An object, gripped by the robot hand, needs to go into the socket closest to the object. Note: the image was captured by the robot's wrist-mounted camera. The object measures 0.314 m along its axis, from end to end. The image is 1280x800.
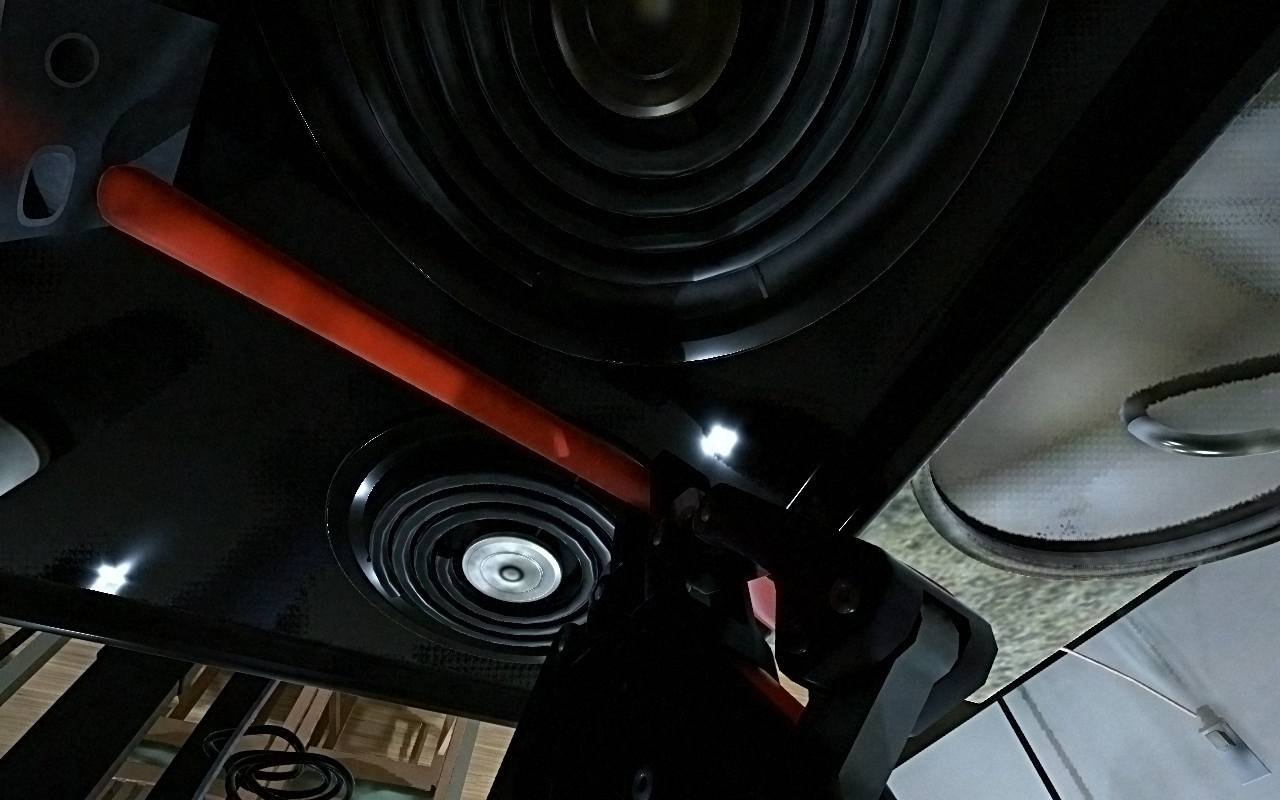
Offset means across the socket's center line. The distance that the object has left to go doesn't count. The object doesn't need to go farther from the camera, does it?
No, it doesn't.
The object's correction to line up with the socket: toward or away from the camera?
Toward
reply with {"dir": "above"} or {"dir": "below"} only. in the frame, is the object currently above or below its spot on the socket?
{"dir": "above"}
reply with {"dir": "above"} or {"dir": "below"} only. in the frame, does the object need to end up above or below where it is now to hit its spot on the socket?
{"dir": "below"}
